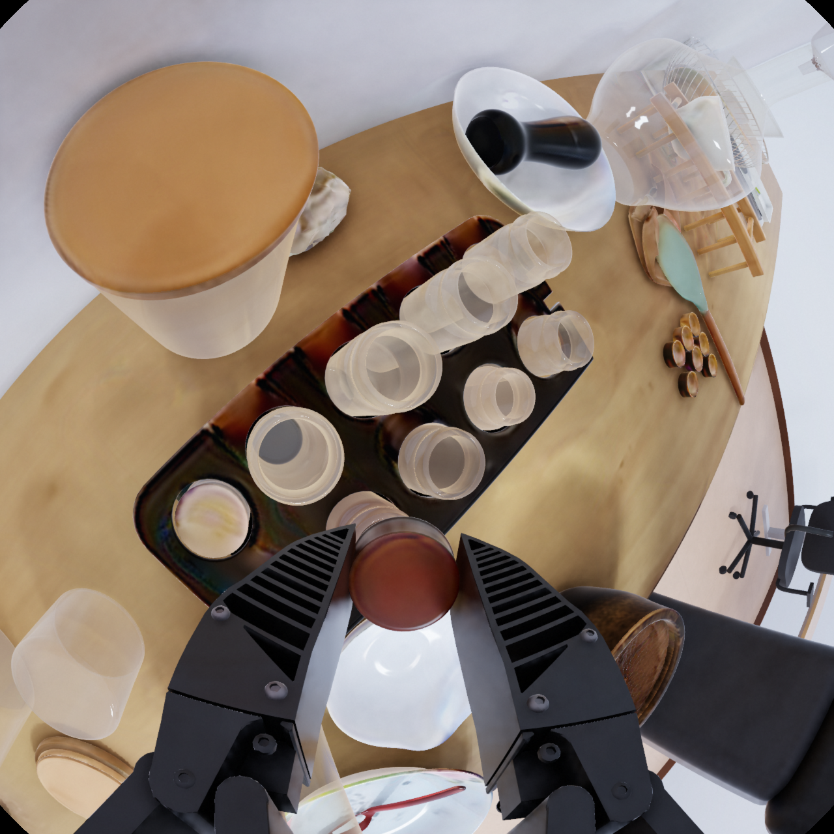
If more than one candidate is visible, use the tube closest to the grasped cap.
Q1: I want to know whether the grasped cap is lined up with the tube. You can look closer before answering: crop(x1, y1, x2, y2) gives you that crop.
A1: crop(300, 460, 470, 630)
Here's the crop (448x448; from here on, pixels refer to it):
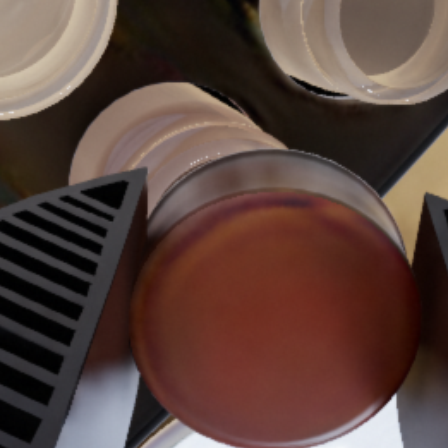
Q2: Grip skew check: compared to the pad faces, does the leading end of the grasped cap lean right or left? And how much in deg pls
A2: Left, 1 deg
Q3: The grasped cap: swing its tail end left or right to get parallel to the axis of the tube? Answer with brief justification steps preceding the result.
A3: Leading end at (270, 277)
10 mm back along its center line: (273, 311)
If it were straight, that would be at (305, 309)
The difference has a component of 30.0 px left
At about 9.05 px/mm, that's 30.0 / 9.05 = 3.3 mm
Its tail end leans asin(3.3 / 10) = 19° that way, so its leading end points right
=> Right
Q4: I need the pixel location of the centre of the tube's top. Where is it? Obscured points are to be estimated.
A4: (231, 240)
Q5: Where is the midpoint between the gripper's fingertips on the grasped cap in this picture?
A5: (276, 282)
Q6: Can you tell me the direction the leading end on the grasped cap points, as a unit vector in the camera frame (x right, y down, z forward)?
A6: [-0.07, 0.01, 1.00]
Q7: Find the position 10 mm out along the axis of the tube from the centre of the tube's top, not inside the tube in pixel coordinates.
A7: (260, 266)
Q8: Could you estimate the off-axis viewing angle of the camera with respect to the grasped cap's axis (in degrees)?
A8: 21 deg
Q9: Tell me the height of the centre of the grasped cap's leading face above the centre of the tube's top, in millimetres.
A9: 12.8 mm
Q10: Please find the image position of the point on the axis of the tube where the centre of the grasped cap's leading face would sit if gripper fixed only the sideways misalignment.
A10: (269, 274)
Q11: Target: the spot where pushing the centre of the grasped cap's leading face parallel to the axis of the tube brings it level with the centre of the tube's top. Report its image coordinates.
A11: (233, 243)
